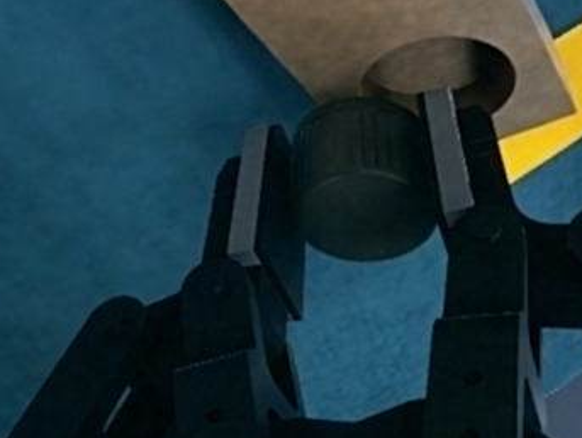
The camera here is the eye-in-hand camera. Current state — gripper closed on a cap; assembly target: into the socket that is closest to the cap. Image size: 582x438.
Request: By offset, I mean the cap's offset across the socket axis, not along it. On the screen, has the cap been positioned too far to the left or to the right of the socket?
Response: It has been positioned too far to the left.

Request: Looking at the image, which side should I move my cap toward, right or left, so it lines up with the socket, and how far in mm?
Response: Right, 17.9 mm

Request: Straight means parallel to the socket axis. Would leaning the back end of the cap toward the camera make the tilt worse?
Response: Yes

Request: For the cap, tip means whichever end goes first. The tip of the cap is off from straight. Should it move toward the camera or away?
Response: toward

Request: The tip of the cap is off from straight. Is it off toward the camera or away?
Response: away

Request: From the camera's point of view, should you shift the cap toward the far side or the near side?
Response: The near side

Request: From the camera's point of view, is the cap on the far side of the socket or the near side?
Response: The far side
